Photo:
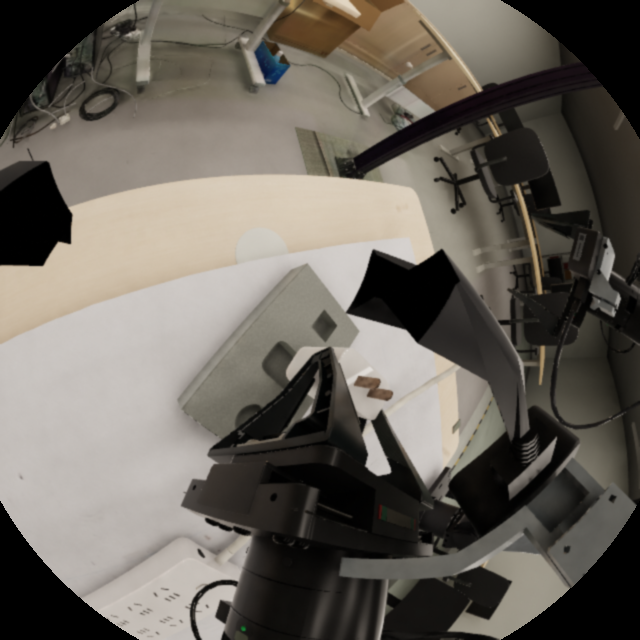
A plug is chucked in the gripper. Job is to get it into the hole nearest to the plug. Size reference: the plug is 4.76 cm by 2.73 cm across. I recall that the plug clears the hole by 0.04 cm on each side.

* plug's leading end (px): [314, 377]
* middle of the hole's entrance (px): [291, 371]
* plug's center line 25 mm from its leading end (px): [336, 381]
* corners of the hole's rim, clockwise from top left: [281, 336], [319, 376], [300, 403], [258, 366]
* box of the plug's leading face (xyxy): [285, 348, 340, 404]
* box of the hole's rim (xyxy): [258, 336, 319, 403]
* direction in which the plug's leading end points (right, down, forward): [-0.57, 0.07, 0.81]
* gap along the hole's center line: 20 mm
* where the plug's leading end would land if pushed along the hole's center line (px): [299, 373]
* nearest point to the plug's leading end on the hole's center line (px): [306, 375]
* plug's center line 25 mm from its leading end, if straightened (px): [337, 382]
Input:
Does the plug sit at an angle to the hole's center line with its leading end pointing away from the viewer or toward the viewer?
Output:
away
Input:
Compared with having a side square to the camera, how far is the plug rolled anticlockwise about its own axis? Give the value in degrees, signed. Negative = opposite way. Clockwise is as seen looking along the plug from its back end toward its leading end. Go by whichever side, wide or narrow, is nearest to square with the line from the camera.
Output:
-23
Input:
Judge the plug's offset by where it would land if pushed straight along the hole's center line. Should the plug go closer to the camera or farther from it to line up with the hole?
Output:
Closer
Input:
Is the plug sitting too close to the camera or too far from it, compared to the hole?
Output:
Too far
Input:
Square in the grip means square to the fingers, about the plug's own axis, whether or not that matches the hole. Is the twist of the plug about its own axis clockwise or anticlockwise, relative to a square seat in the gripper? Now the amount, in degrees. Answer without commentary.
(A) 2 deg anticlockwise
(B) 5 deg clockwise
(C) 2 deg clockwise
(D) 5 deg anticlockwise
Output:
D
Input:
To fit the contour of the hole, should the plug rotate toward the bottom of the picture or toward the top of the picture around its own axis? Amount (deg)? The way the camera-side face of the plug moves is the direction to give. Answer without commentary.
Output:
up, 5 deg
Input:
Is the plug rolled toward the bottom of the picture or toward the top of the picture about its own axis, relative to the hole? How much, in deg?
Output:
down, 5 deg
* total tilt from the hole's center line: 3 deg
